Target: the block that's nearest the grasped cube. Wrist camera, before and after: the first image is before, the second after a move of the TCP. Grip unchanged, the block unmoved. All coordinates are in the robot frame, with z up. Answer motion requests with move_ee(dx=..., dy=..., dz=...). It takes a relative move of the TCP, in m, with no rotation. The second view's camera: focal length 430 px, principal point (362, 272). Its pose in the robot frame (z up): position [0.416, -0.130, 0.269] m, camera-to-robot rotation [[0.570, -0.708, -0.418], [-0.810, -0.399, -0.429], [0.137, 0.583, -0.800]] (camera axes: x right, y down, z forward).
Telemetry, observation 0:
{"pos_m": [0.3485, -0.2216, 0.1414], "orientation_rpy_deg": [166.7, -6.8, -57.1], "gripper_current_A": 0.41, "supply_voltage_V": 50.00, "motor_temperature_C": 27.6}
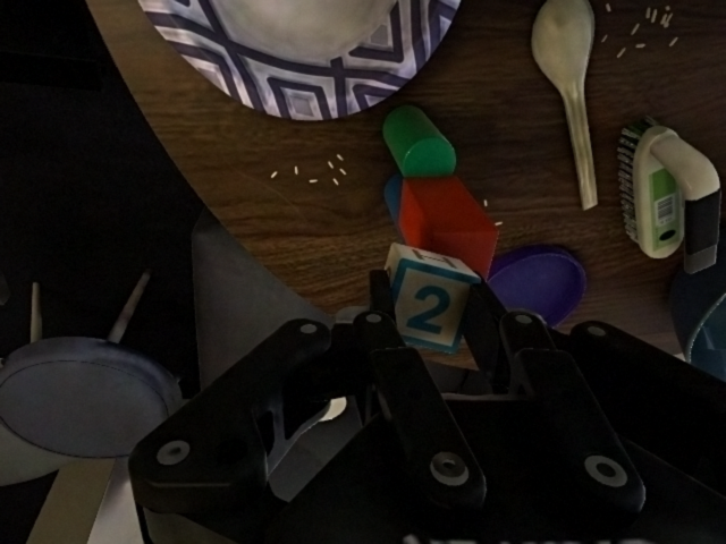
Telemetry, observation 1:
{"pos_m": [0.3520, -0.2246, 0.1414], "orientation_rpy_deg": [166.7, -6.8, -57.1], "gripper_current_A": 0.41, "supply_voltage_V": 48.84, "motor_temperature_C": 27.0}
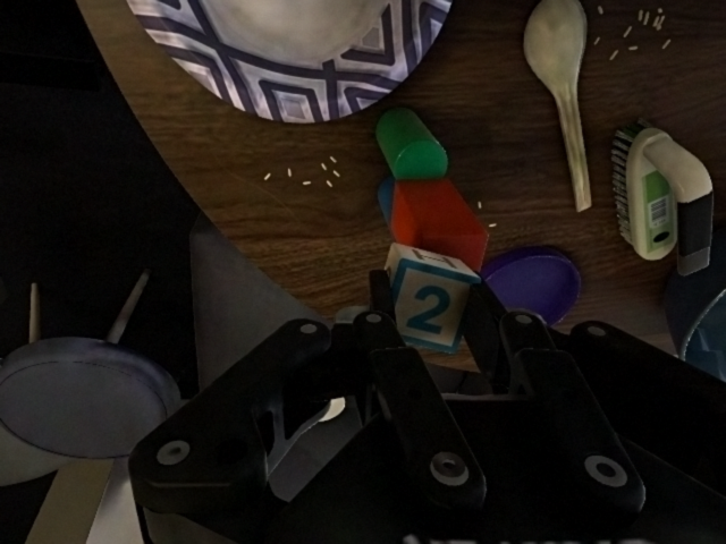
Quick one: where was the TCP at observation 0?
[0.3485, -0.2216, 0.1414]
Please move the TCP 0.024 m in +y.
move_ee(dx=0.0000, dy=0.0240, dz=0.0000)
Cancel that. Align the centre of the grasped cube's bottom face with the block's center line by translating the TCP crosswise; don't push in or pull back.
move_ee(dx=0.0127, dy=-0.0125, dz=0.0000)
